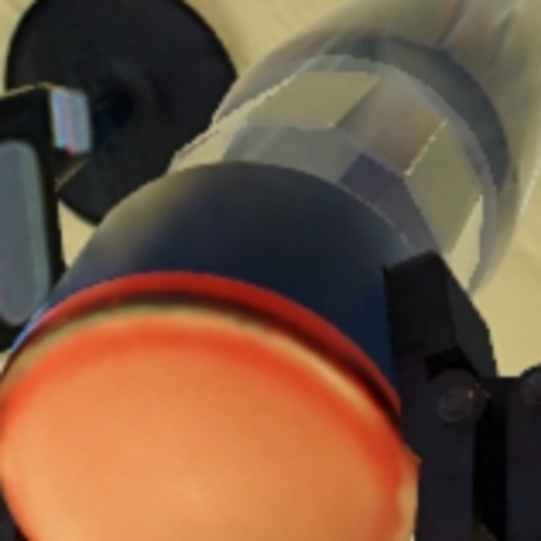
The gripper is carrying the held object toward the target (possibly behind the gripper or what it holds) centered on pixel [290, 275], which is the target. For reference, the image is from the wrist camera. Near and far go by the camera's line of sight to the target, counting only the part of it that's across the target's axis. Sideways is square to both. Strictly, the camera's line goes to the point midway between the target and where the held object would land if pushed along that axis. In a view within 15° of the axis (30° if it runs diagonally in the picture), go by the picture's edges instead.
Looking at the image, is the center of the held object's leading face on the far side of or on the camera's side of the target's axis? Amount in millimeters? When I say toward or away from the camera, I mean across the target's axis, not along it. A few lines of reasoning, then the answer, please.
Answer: Leading end at (255,336), target at (290,275)
Gap along the axis ≈ 11.3 mm
Pushed straight on, it lands at (277,307)
Its miss has a component of 33.3 px away from the camera
Scale that way ≈ 4.9 px/mm
Offset = 33.3 / 4.9 = 6.8 mm
=> Far side, 6.8 mm

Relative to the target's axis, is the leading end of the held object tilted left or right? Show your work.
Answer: Leading end at (255,336)
30 mm back along its center line: (212,441)
If it were straight, that would be at (184,429)
The difference has a component of 29.8 px right
At about 6.96 px/mm, that's 29.8 / 6.96 = 4.3 mm
Its back end leans asin(4.3 / 30) = 8° that way, so its leading end points left
=> Left
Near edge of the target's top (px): (385,153)
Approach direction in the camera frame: [0.34, -0.45, 0.83]
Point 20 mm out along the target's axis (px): (250,326)
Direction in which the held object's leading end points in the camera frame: [0.20, -0.51, 0.84]
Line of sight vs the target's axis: 30°
